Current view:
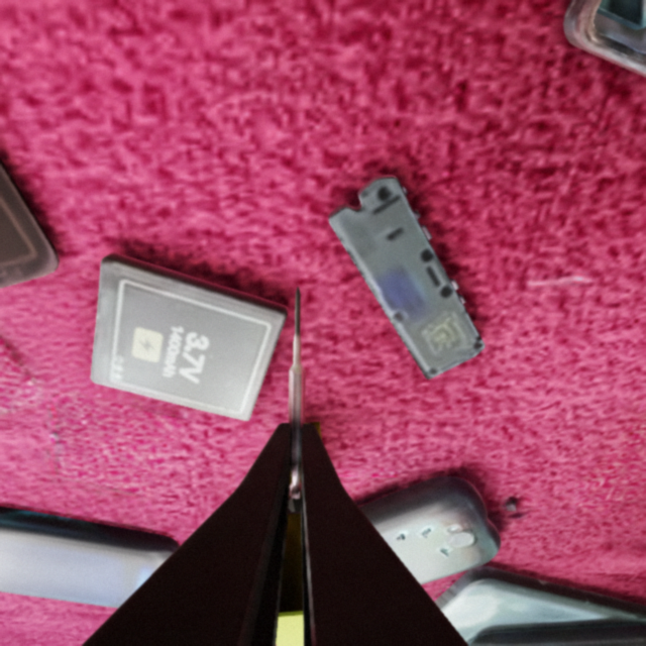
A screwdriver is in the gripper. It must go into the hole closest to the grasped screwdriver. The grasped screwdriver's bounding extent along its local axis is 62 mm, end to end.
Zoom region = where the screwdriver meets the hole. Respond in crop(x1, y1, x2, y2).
crop(200, 350, 360, 510)
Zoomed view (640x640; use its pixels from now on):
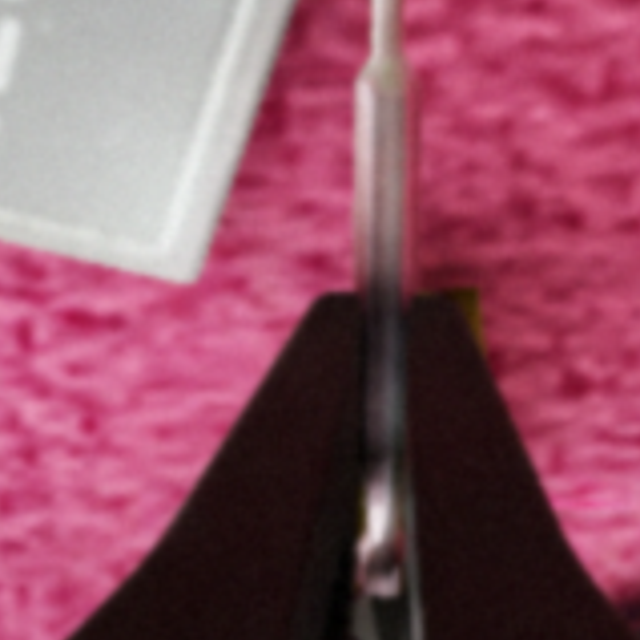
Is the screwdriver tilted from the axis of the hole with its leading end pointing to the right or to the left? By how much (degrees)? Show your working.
Leading end at [383, 582]
30 mm back along its center line: [385, 209]
If it were straight, that would be at [323, 280]
The difference has a component of 76.7 px to the right
At about 15.07 px/mm, that's 76.7 / 15.07 = 5.1 mm
Its back end leans asin(5.1 / 30) = 10° that way, so its leading end points to the left
Answer: Left, 10°
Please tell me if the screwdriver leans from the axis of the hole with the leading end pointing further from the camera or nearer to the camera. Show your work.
If it were straight, the screwdriver would be seen about 37° from end-on
It's seen about 51° from end-on
Its back end leans 51 - 37 = 14° further from the camera, so its leading end points nearer to the camera
Answer: Nearer
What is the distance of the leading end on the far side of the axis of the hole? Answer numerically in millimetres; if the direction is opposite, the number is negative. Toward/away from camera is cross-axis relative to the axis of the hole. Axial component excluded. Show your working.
Leading end at [383, 582], hole at [385, 616]
Gap along the axis ≈ 3.2 mm
Pushed straight in, it lands at [389, 610]
Its miss has a component of 4.2 px further from the camera
Scale that way ≈ 11.83 px/mm
Offset = 4.2 / 11.83 = 0.4 mm
Answer: 0.4
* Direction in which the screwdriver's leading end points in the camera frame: [-0.02, 0.97, 0.24]
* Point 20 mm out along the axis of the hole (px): [348, 429]
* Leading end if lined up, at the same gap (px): [379, 588]
